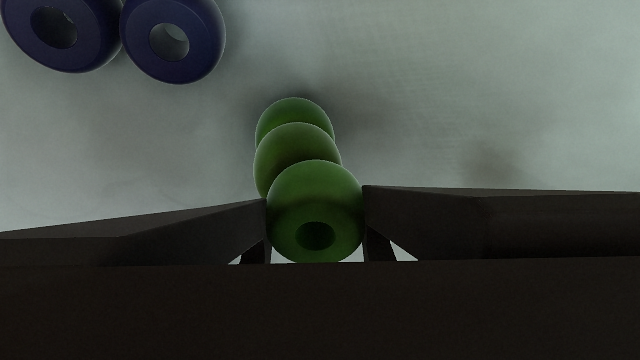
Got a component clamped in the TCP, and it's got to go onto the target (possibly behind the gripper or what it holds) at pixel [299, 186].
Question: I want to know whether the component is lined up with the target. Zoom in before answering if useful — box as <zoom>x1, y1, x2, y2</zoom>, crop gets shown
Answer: <zoom>190, 70, 390, 270</zoom>
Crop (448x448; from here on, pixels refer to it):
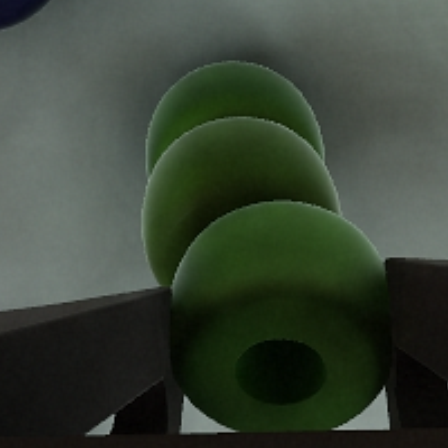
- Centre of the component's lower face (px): (282,275)
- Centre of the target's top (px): (246,261)
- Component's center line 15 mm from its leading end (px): (281,352)
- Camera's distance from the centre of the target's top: 11.9 cm
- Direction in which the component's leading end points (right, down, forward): [0.01, -0.60, 0.80]
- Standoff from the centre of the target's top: 4 mm
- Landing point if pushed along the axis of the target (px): (280,258)
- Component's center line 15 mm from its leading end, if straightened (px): (295,354)
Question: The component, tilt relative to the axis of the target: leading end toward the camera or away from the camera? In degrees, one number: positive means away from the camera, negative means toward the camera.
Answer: 2
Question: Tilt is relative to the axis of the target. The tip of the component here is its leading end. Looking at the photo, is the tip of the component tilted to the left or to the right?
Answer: To the right.
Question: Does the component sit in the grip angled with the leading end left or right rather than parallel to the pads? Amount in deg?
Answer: Right, 1 degree
